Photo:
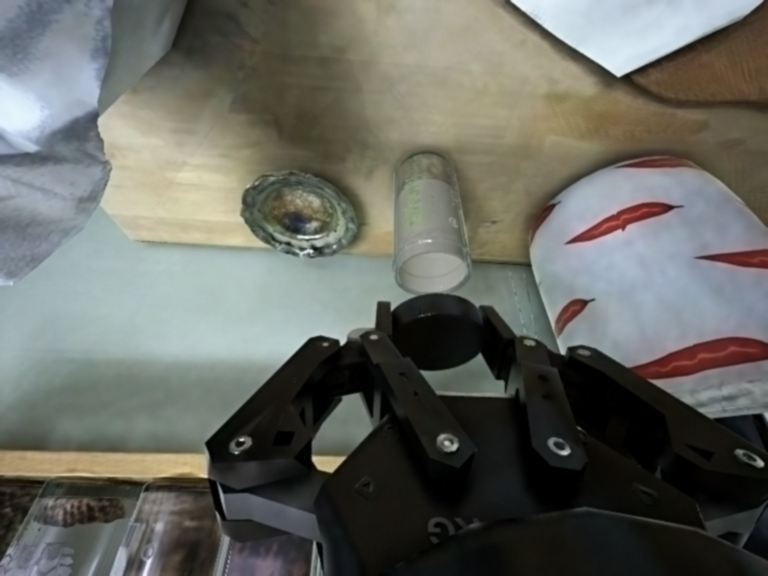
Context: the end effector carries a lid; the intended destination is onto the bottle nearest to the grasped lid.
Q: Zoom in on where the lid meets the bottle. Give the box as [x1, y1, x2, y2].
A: [350, 220, 510, 380]
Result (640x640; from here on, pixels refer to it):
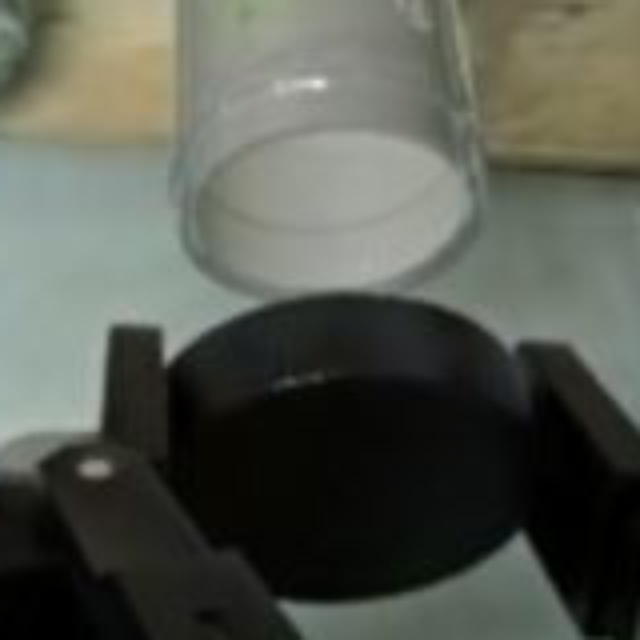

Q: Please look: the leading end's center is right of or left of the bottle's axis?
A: left

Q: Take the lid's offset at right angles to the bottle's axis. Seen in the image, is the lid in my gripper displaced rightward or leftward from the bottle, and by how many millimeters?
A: Leftward, 1.9 mm

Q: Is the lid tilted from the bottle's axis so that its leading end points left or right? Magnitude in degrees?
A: left, 3°

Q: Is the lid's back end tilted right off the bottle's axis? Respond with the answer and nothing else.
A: yes

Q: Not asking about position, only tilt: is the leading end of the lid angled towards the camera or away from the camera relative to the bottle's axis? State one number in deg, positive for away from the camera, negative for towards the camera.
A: 10
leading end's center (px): [332, 423]
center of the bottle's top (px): [329, 224]
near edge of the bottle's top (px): [322, 122]
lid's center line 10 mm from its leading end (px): [340, 485]
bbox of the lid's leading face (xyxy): [143, 291, 526, 529]
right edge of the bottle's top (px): [487, 210]
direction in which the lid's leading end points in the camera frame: [0.01, -0.71, 0.71]
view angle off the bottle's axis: 53°

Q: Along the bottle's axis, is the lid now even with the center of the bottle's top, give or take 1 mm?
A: no
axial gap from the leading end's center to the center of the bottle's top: 34.0 mm
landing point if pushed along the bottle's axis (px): [316, 220]
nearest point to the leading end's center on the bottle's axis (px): [346, 426]
